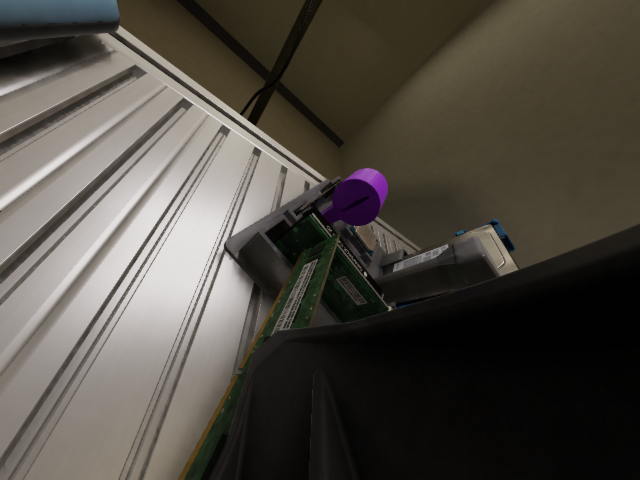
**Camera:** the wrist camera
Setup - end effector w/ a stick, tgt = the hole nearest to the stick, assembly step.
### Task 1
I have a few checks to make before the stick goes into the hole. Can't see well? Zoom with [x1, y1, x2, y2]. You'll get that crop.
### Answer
[190, 140, 400, 350]
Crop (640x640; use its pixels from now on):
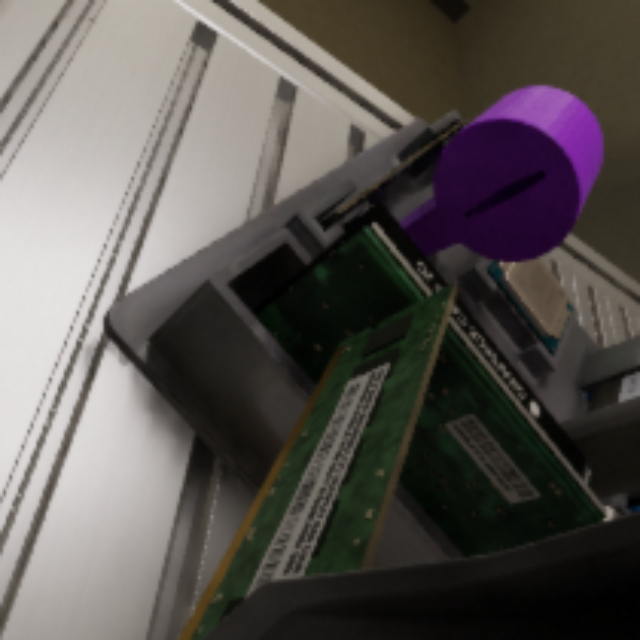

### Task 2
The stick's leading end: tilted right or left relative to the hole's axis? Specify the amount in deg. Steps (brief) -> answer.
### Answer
Leading end at [395, 317]
50 mm back along its center line: [303, 524]
If it were straight, that would be at [244, 499]
The difference has a component of 59.6 px right
At about 6.5 px/mm, that's 59.6 / 6.5 = 9.2 mm
Its back end leans asin(9.2 / 50) = 11° that way, so its leading end points left
Answer: Left, 11 deg

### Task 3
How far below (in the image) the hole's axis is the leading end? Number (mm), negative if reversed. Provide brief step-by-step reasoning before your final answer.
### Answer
Leading end at [395, 317], hole at [502, 195]
Gap along the axis ≈ 89.5 mm
Pushed straight in, it lands at [512, 175]
Its miss has a component of 20.7 px up in the image
Scale that way ≈ 2.9 px/mm
Offset = 20.7 / 2.9 = 7.1 mm
Answer: -7.1

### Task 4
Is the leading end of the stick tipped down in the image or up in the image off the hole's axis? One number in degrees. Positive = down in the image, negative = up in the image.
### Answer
-1

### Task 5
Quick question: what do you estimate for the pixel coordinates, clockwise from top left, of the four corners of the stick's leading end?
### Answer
[340, 342], [454, 282], [458, 288], [344, 347]

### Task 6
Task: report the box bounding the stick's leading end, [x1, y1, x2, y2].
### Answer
[340, 282, 458, 347]

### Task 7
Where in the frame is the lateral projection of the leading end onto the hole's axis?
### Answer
[384, 341]
